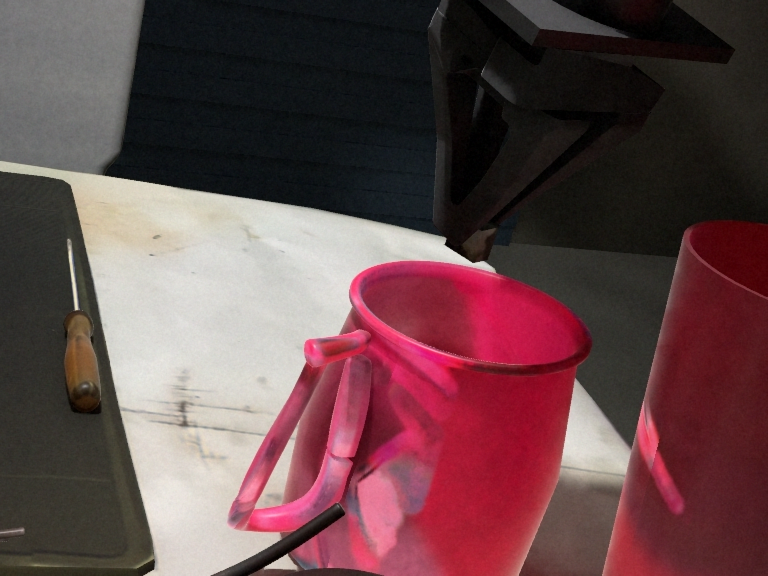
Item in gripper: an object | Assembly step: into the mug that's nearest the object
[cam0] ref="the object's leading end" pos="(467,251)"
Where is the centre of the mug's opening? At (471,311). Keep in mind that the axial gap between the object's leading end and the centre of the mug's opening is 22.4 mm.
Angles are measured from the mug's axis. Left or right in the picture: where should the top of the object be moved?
Left
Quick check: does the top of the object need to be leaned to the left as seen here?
Yes.
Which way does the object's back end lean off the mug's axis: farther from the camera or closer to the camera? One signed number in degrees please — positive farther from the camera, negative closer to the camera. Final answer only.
-3.0
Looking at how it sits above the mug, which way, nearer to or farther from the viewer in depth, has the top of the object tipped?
Toward the viewer
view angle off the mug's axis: 69.4 degrees
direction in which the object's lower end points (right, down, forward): [-0.26, 0.88, 0.40]
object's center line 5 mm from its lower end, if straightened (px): (470,239)
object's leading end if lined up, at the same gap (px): (485,256)
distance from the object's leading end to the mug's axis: 7 mm
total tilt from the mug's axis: 4.4 degrees
